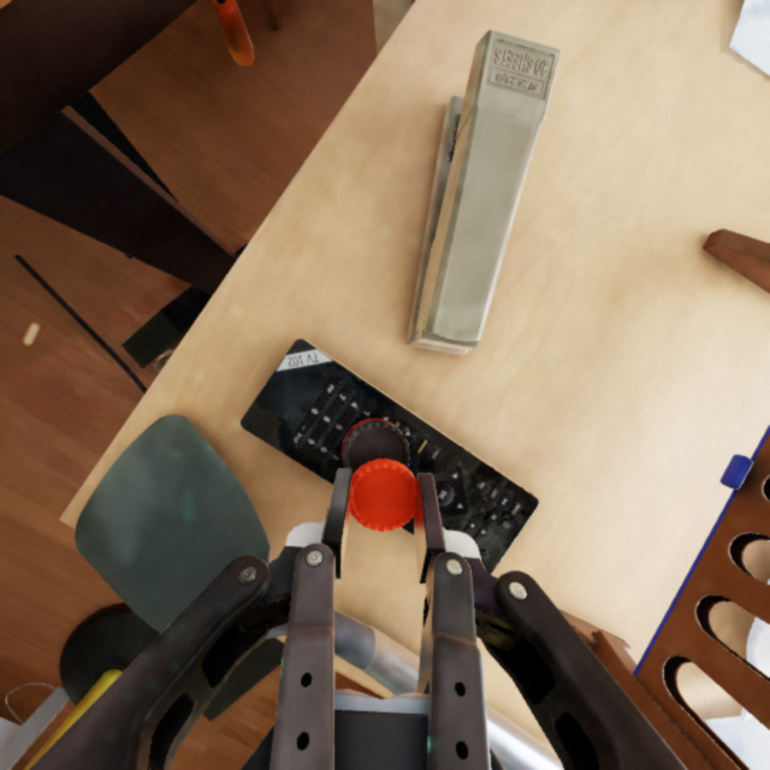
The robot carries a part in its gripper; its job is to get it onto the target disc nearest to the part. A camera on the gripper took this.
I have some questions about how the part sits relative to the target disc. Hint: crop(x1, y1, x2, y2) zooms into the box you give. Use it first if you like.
crop(250, 350, 470, 570)
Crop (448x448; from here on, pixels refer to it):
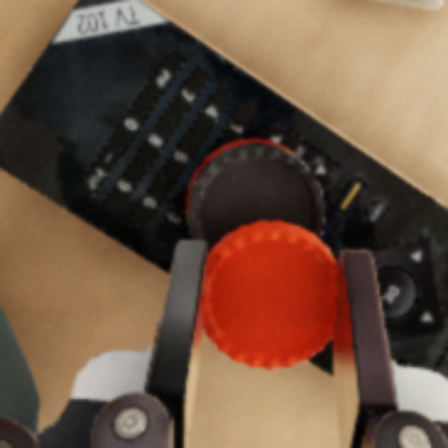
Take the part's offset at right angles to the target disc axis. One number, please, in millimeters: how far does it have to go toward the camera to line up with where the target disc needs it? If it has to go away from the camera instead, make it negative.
+16 mm
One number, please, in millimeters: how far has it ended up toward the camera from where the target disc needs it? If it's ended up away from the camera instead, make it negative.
-16 mm
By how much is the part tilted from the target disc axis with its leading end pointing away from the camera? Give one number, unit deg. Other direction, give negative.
-3
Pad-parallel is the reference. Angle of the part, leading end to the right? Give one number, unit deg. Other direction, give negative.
0
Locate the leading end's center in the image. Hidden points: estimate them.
[270, 287]
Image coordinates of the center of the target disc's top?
[257, 215]
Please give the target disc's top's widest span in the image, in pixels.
140 px
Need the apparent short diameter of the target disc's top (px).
134 px
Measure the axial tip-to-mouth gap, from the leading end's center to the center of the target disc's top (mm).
5 mm
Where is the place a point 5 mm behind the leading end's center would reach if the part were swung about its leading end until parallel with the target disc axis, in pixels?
[272, 297]
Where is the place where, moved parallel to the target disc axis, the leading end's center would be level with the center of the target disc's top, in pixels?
[268, 279]
